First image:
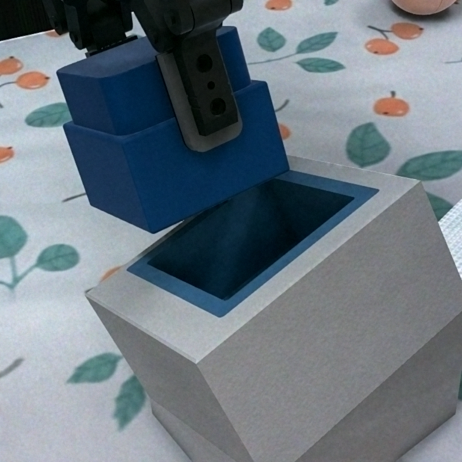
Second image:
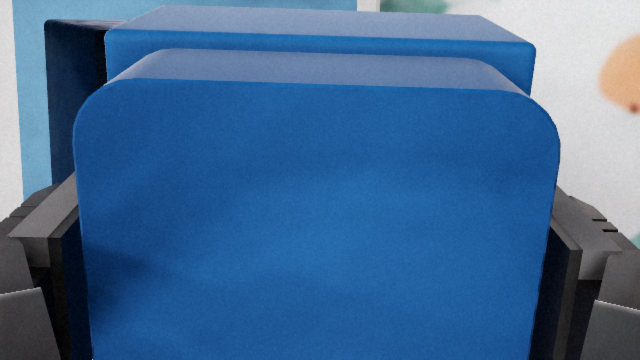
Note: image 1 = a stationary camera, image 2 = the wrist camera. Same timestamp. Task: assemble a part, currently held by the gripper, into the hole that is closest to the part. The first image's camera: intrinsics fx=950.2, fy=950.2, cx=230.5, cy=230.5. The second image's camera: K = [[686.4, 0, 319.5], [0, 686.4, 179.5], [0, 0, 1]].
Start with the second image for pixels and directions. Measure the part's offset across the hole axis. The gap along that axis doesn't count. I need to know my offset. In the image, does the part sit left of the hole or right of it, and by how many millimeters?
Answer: Right of it, 30 mm
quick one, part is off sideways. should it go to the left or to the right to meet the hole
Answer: to the left
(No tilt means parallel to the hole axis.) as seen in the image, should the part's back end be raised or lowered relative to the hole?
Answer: it should be raised.
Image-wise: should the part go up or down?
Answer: Down
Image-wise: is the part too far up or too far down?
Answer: Too far up
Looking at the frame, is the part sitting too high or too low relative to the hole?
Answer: Too high
